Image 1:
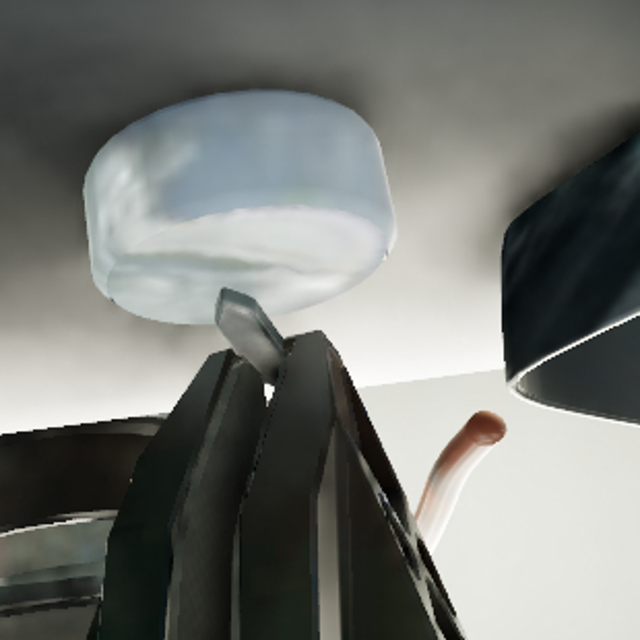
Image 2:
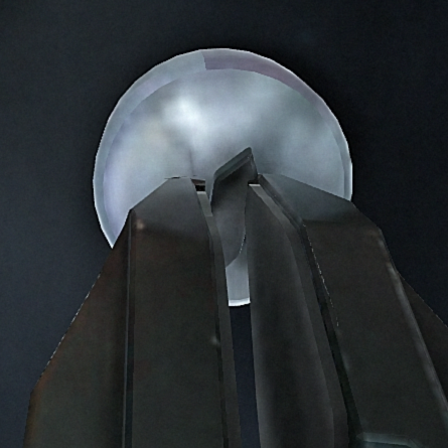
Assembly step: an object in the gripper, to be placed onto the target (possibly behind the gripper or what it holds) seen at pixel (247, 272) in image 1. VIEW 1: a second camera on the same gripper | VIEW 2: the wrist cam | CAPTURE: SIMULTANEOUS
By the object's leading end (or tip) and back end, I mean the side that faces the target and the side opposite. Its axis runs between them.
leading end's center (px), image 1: x=253, y=333
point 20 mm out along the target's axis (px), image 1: x=273, y=434
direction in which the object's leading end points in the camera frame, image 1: [0.01, -0.84, 0.55]
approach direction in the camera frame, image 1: [-0.14, -0.94, 0.32]
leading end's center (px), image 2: x=229, y=208
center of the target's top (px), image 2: x=223, y=189
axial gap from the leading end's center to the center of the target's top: 8 mm
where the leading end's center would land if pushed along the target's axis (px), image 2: x=224, y=192
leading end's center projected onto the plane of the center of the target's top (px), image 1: x=243, y=271
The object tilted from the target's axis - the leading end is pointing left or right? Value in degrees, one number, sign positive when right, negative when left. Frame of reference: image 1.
8
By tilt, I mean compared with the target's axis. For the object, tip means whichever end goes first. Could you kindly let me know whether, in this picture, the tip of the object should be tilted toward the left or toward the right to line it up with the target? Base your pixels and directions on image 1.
The tip should be tilted toward the left.
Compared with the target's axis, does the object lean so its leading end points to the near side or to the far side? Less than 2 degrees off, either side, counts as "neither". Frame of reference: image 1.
far side
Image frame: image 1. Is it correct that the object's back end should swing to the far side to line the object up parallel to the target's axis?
yes
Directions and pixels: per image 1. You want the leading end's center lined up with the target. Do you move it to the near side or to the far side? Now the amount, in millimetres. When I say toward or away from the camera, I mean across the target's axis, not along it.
0 mm
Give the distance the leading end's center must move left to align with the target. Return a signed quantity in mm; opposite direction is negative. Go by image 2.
0
